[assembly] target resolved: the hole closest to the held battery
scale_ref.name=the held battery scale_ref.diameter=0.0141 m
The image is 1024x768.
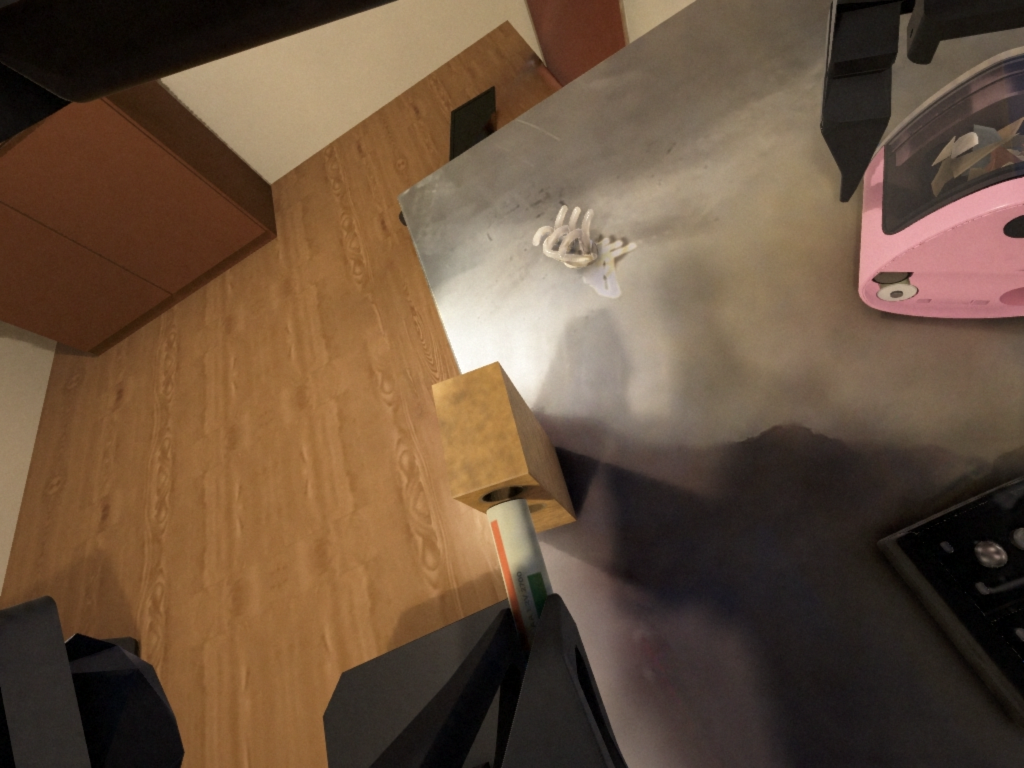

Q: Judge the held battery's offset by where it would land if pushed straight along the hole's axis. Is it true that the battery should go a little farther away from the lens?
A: Yes
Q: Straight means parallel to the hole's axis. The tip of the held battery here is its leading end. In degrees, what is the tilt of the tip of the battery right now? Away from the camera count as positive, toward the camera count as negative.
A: -3°
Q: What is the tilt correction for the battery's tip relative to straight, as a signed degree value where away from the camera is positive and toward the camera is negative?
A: +3°
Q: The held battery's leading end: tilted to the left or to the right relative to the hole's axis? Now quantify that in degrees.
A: left, 2 degrees
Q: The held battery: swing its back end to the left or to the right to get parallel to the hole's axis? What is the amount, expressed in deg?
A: left, 2 degrees
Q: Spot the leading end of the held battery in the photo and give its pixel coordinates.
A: (505, 503)
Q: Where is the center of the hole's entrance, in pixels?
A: (503, 494)
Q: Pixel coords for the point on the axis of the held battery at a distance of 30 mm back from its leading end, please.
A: (531, 597)
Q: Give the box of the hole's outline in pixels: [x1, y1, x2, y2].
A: [482, 486, 523, 501]
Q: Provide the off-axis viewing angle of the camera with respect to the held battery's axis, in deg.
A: 79 degrees
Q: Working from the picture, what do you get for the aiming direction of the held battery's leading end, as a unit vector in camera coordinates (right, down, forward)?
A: [-0.27, -0.86, 0.43]
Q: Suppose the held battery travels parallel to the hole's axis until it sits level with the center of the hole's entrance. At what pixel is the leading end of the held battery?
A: (502, 491)
